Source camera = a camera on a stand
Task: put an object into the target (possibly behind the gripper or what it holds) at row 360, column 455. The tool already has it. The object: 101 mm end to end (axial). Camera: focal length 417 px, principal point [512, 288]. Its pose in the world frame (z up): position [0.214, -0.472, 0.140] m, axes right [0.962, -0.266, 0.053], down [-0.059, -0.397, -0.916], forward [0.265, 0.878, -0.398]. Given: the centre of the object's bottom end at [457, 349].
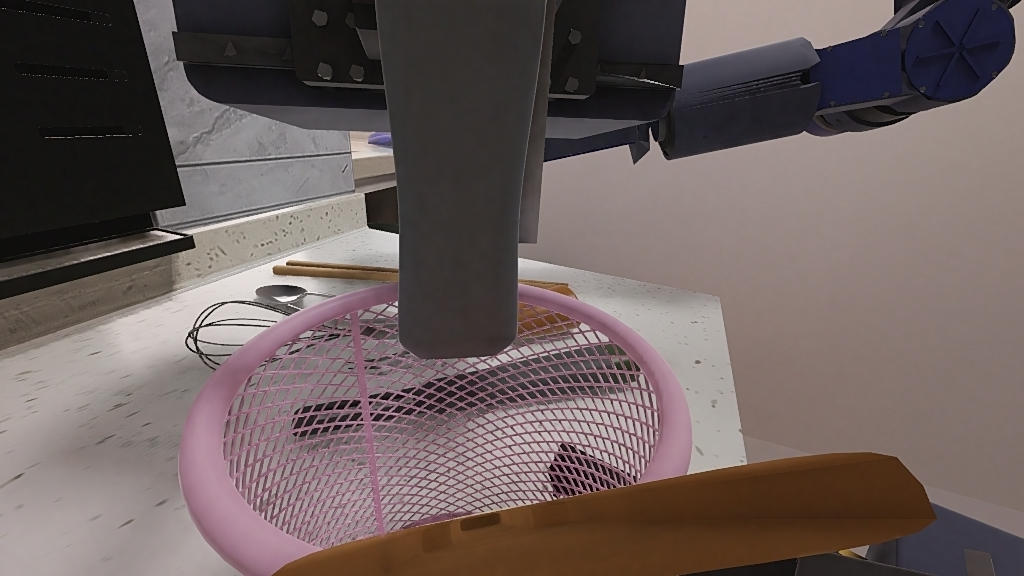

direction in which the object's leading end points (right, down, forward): [-0.06, 0.93, 0.35]
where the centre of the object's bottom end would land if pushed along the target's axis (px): [457, 358]
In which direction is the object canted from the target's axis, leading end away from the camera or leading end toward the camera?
toward
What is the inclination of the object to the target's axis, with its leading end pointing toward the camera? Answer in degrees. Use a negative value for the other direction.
3
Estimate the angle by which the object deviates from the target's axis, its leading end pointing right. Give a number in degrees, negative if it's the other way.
-1
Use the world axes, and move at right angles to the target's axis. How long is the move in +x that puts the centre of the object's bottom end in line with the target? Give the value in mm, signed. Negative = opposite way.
0
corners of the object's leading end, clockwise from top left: [408, 340], [502, 337], [509, 358], [406, 362]
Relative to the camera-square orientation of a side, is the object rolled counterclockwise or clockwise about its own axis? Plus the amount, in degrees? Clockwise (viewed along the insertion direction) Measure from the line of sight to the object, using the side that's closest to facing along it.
counterclockwise, 4°
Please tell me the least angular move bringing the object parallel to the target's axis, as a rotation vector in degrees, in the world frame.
[3, -1, 0]
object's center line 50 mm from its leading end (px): [461, 55]
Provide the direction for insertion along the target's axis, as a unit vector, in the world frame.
[0.00, 0.00, -1.00]
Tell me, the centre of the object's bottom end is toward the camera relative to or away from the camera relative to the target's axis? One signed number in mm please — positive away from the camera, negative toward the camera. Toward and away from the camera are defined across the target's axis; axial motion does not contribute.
1
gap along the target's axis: 2 mm
